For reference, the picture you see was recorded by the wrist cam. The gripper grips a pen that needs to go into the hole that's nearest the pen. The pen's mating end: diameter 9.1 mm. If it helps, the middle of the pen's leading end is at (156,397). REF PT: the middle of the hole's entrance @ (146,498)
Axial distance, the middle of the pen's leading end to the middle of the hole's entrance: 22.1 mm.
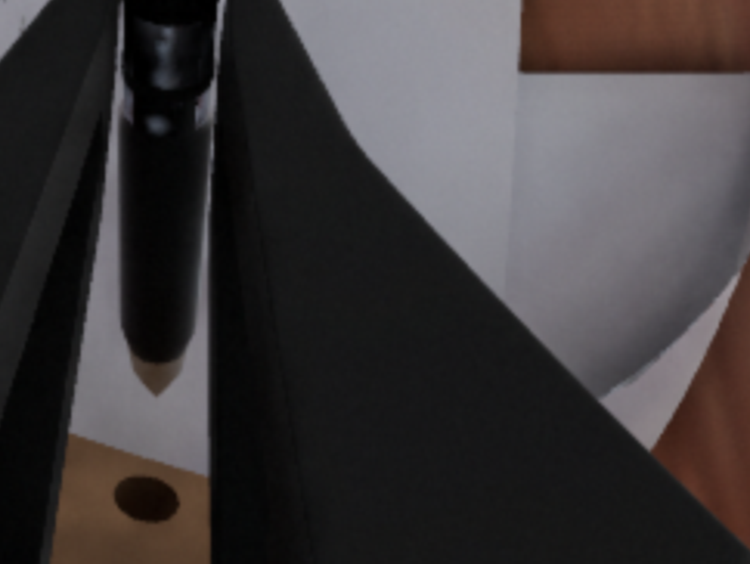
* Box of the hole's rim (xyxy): [113, 475, 178, 522]
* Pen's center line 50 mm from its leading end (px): (163,159)
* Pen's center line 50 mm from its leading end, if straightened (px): (236,96)
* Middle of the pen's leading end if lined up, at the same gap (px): (174,399)
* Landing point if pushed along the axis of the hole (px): (129,497)
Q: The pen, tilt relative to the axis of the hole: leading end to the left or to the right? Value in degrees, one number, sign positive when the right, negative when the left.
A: 7
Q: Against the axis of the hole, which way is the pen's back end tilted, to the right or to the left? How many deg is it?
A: Left, 7 deg
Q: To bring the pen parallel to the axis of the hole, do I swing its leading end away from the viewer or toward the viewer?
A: Toward
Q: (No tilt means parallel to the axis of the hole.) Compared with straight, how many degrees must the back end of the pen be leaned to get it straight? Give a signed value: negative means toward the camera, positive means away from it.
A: +17°
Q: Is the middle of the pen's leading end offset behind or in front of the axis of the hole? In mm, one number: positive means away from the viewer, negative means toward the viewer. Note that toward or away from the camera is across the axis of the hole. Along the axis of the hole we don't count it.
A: -0.7
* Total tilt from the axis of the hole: 18 deg
